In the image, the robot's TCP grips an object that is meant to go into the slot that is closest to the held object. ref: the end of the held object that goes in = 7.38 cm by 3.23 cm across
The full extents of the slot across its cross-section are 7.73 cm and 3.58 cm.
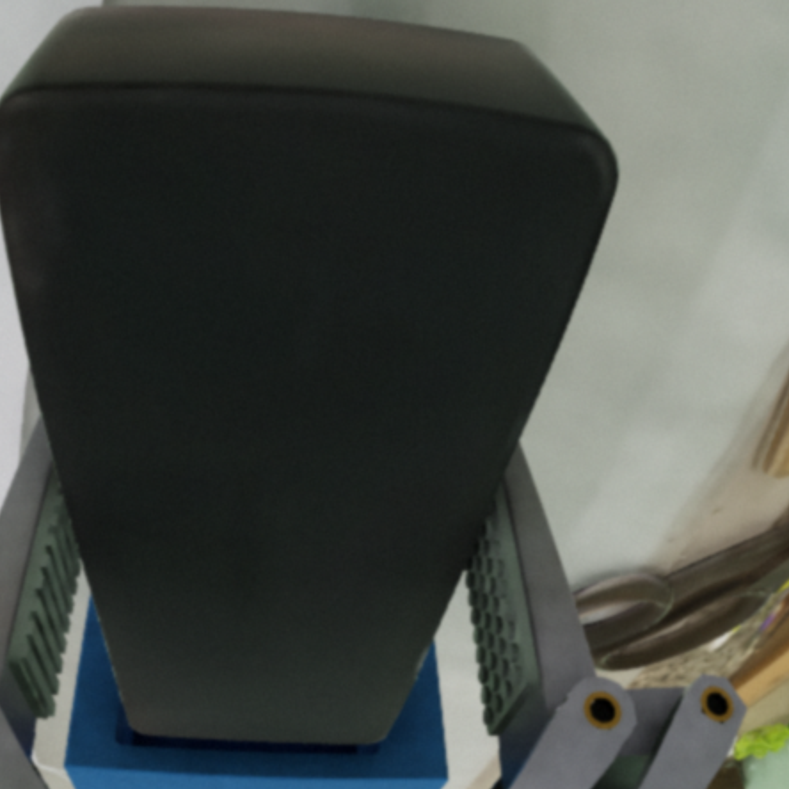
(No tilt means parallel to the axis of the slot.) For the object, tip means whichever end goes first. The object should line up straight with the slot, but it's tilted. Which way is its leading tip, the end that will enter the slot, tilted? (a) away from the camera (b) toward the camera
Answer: a
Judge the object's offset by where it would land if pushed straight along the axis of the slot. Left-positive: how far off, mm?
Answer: -2.9 mm
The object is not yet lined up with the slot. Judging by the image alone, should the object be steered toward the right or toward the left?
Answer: Toward the left
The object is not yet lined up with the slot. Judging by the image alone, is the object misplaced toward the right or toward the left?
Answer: Toward the right
